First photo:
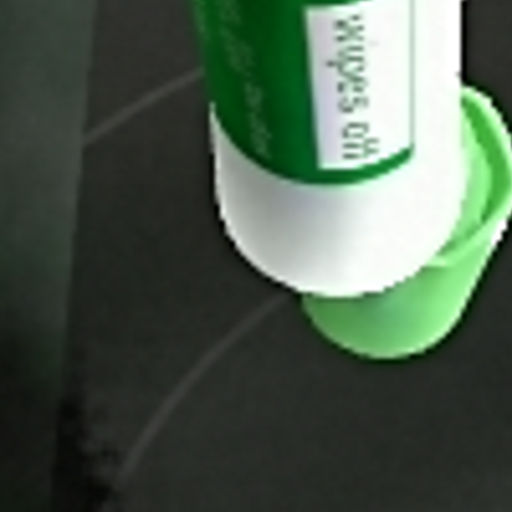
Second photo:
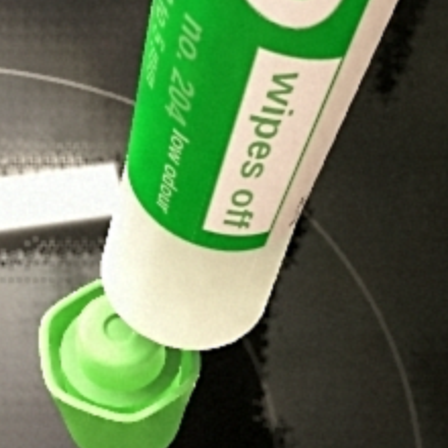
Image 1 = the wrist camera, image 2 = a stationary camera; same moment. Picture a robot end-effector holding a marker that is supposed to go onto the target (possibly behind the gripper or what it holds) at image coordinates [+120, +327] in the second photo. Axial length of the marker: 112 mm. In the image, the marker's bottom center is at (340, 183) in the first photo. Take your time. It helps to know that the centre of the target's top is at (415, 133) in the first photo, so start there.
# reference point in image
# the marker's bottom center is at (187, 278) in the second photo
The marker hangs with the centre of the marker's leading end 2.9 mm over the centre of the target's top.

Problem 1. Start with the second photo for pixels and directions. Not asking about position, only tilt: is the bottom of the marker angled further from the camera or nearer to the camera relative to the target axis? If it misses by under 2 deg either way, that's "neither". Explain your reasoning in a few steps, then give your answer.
Bottom at (187, 278)
30 mm back along its center line: (243, 95)
If it were straight, that would be at (203, 104)
The difference has a component of 15.9 px further from the camera
At about 9.36 px/mm, that's 15.9 / 9.36 = 1.7 mm
Its top leans asin(1.7 / 30) = 3° that way, so its bottom points nearer to the camera
Answer: Nearer

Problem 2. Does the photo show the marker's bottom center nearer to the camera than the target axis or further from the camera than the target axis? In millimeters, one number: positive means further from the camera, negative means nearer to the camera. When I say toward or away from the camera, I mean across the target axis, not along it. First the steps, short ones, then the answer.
The second photo: bottom at (187, 278), target at (120, 327)
The first photo: bottom at (340, 183), target at (415, 133)
Let g be the gap along the axis, d the offset away from the second photo's camera, and s the offset to the right in the second photo
s ≈ 7.2 mm
In the second photo it looks 5.5 mm out along the axis: 0.44 g + 0.9 d - 0.07 s = 5.5
In the first photo it looks -5.0 mm out along the axis: 0.51 g - 0.81 d - 0.3 s = -5.0
Solving: g = 2.8 mm, d = 5.3 mm
Answer: 5.3
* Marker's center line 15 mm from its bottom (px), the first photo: (334, 97)
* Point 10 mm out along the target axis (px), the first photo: (429, 69)
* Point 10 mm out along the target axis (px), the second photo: (118, 285)
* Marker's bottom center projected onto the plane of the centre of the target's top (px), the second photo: (185, 290)
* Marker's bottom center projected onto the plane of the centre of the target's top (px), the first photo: (337, 200)

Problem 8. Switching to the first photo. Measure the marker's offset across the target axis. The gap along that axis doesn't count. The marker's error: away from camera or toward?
Toward the camera.

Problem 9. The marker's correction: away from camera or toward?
Away from the camera.
